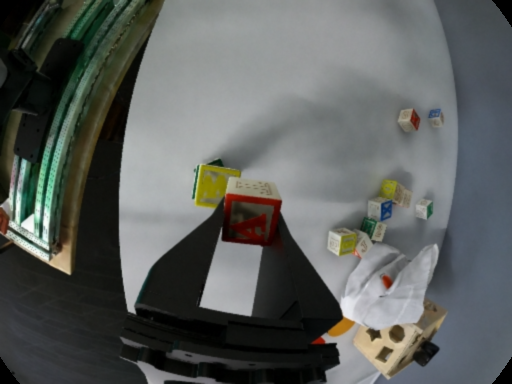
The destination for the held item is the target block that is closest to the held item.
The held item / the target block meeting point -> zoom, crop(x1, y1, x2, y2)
crop(150, 110, 300, 260)
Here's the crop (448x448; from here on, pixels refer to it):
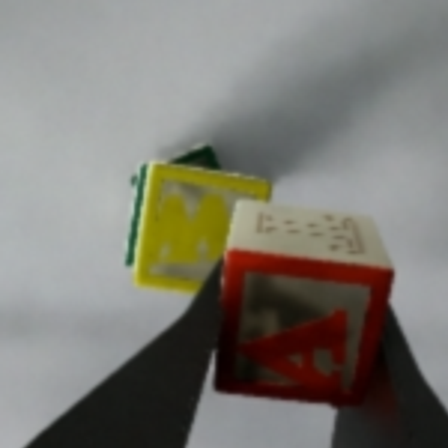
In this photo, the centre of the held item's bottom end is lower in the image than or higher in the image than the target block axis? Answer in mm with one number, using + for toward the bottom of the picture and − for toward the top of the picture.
7.0
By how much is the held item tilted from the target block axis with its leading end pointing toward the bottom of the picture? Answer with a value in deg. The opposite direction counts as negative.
-12
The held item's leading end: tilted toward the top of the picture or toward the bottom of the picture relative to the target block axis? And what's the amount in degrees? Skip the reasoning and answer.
12° up
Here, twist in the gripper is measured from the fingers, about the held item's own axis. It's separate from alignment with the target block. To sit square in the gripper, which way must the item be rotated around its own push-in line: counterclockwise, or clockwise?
It must be rotated clockwise, by 9 degrees.
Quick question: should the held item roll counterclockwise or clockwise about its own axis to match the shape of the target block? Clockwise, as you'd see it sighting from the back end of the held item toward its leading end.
clockwise
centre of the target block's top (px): [203, 233]
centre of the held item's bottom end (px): [296, 269]
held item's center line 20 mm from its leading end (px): [299, 309]
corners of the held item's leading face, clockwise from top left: [237, 196], [374, 214], [351, 335], [224, 321]
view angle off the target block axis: 9°
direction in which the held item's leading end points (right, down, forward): [-0.05, -0.36, 0.93]
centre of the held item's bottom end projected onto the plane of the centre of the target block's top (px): [283, 259]
